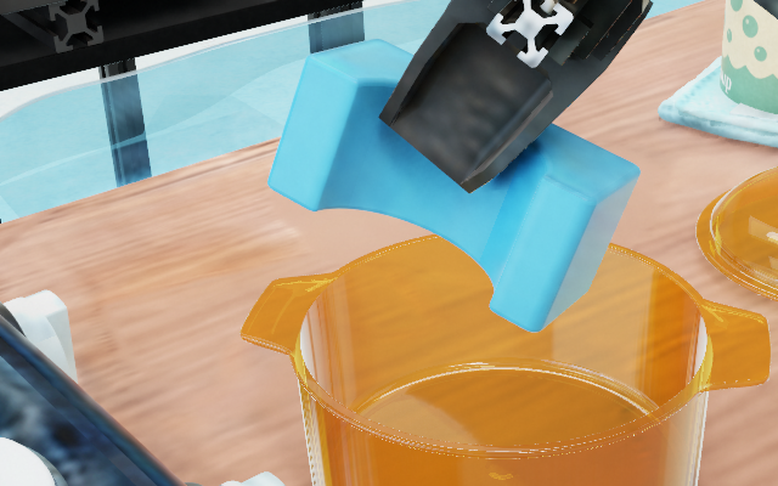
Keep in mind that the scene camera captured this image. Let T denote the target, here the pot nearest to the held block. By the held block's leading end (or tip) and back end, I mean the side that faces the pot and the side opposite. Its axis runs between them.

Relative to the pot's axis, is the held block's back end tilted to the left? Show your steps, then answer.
Leading end at (427, 239)
10 mm back along its center line: (443, 197)
If it were straight, that would be at (425, 195)
The difference has a component of 17.6 px to the right
At about 4.95 px/mm, that's 17.6 / 4.95 = 3.6 mm
Its back end leans asin(3.6 / 10) = 21° that way, so its leading end points to the left
Answer: no
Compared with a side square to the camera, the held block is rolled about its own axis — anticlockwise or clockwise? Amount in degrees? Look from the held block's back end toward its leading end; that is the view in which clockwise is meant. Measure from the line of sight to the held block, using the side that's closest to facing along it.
19 degrees clockwise
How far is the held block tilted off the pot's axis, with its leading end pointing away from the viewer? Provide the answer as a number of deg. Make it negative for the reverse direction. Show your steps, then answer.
If it were straight, the held block would be seen about 63° from end-on
It's seen about 66° from end-on
Its back end leans 66 - 63 = 3° away from the viewer, so its leading end points toward the viewer
Answer: -3
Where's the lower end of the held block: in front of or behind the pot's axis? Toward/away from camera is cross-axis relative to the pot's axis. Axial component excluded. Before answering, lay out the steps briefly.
Leading end at (427, 239), pot at (500, 323)
Gap along the axis ≈ 18.0 mm
Pushed straight in, it lands at (430, 314)
Its miss has a component of 10.9 px away from the viewer
Scale that way ≈ 2.45 px/mm
Offset = 10.9 / 2.45 = 4.4 mm
Answer: behind
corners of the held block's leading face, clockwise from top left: (260, 185), (336, 156), (590, 291), (535, 338)
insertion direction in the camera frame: [0.05, 0.89, 0.46]
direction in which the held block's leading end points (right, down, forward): [-0.31, 0.85, 0.42]
